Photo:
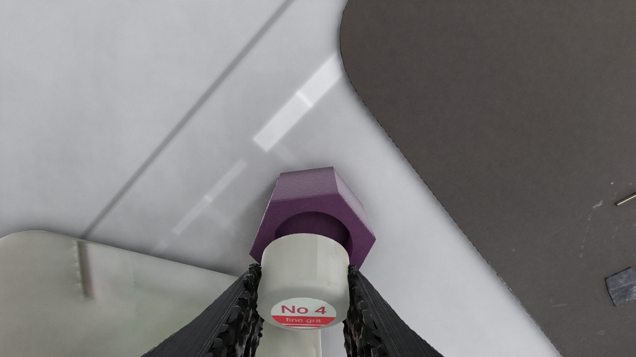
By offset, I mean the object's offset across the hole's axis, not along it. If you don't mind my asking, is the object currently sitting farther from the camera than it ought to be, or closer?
closer
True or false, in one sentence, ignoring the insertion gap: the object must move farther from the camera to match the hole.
True, it must move farther from the camera.
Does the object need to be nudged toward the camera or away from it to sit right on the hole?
Away from it
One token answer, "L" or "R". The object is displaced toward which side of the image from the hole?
L
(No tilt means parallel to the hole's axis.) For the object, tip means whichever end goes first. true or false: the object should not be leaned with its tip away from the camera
false
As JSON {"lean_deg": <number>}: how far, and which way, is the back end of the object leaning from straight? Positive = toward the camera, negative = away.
{"lean_deg": -20}
